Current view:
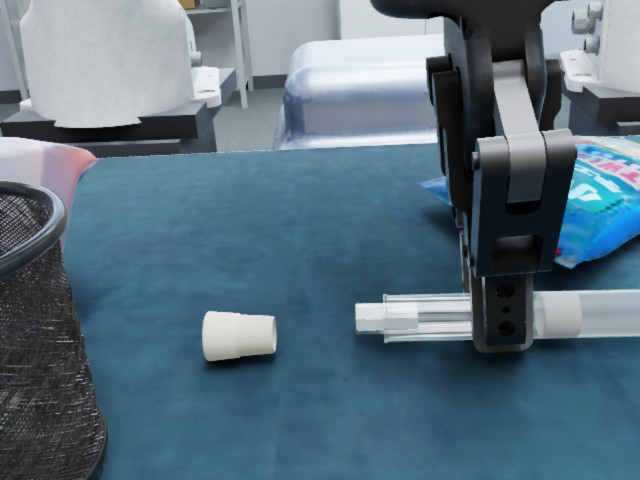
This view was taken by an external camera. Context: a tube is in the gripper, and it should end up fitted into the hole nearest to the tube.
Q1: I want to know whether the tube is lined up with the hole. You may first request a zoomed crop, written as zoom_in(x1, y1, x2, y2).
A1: zoom_in(200, 220, 460, 480)
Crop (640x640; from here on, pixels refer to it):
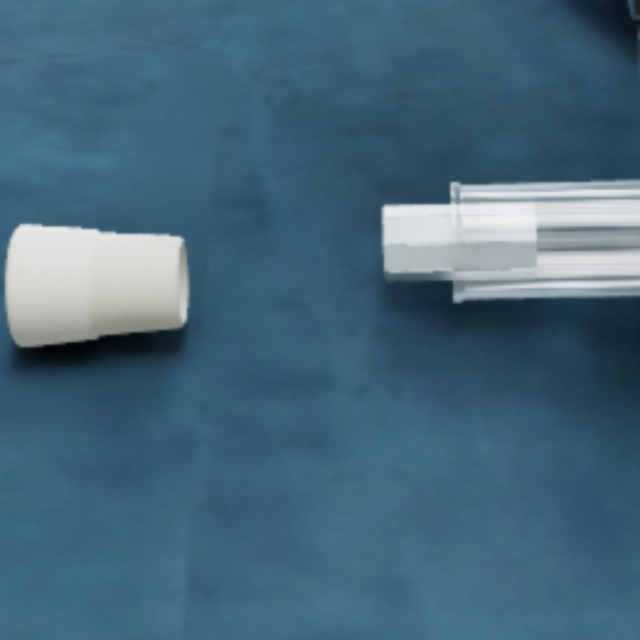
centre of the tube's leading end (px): (384, 243)
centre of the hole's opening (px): (183, 281)
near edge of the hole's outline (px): (178, 282)
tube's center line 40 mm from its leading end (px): (631, 238)
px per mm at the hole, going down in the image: 6.2
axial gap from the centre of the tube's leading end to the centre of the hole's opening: 32.6 mm
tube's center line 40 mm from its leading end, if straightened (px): (630, 237)
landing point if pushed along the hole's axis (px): (186, 248)
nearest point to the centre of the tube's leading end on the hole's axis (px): (385, 276)

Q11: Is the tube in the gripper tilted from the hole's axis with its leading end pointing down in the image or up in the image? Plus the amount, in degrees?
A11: up, 0.2°

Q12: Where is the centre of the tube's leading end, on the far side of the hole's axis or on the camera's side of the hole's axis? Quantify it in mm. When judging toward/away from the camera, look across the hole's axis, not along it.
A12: Hard to tell from this view: probably between 3.0 mm to the camera's side and 11.0 mm to the far side. I'd look again from closer, or from another side.
